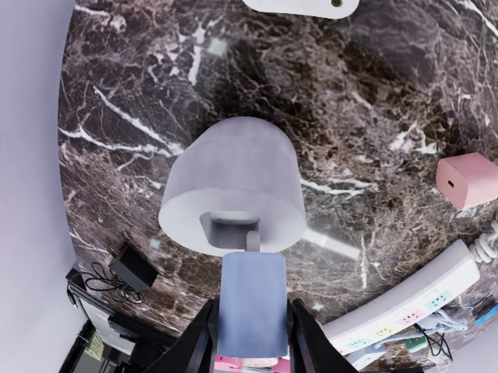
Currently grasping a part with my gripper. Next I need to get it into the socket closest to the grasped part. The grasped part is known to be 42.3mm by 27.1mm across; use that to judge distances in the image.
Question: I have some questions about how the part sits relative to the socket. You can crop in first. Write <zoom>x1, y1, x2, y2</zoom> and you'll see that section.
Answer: <zoom>160, 150, 380, 370</zoom>
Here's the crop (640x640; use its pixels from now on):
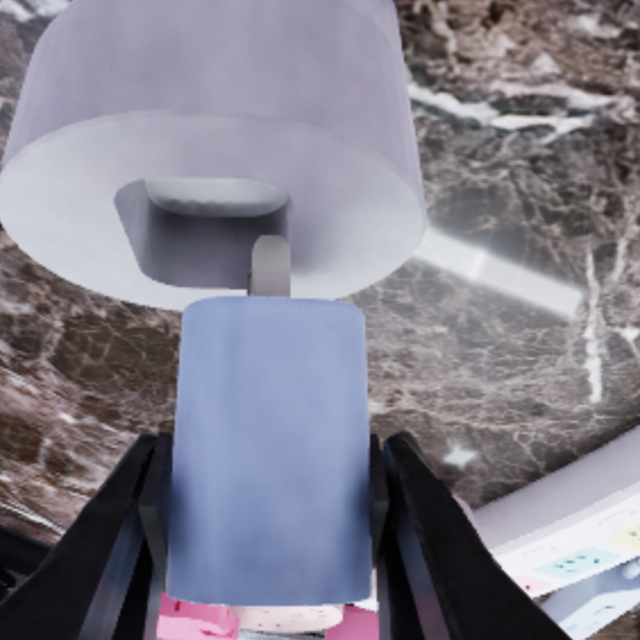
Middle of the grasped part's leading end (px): (267, 251)

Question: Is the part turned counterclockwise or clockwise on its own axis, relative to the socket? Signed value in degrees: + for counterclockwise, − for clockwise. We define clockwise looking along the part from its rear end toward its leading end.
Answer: -5.2

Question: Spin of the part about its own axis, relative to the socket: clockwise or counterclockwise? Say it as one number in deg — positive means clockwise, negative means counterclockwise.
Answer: 5.2
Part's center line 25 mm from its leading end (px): (265, 390)
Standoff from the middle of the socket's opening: 1 mm
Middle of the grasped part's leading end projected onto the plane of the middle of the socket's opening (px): (267, 244)

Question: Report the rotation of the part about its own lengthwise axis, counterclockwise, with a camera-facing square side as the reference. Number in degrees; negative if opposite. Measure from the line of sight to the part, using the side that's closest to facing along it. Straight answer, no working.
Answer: -5.1
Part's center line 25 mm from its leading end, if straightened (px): (266, 389)

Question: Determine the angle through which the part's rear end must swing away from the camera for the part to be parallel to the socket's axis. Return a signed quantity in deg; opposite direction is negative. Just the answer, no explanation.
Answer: -1.3

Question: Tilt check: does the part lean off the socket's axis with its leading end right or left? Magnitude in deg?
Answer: 0.5° right

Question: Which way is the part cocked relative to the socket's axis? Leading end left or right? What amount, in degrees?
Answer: 0.5° right
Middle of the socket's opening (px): (208, 242)
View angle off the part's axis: 66.2°
